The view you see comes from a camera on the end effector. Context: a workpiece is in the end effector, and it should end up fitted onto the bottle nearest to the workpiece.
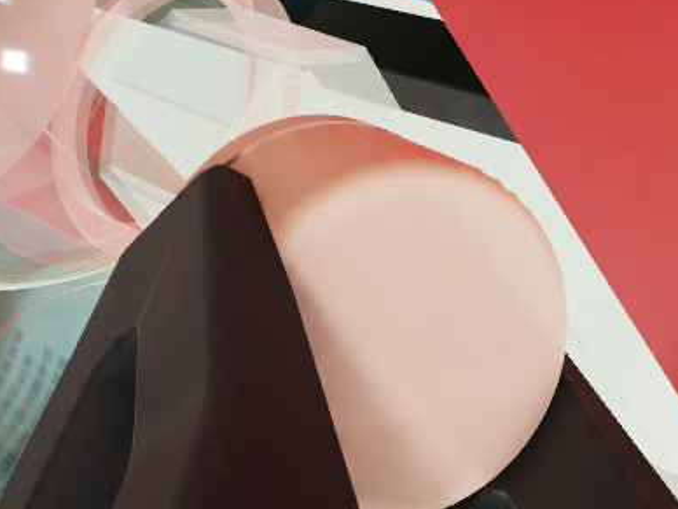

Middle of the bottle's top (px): (312, 167)
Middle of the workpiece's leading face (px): (309, 282)
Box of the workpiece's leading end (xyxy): [146, 115, 460, 444]
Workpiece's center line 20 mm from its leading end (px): (409, 347)
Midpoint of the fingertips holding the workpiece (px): (340, 286)
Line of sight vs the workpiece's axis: 27°
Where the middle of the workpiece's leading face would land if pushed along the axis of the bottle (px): (248, 252)

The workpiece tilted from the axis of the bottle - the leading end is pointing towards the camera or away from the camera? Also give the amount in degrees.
Away, 23°

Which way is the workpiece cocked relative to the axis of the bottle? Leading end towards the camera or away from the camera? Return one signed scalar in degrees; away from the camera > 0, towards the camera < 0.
23

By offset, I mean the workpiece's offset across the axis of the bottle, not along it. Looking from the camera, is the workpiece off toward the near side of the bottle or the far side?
Near side
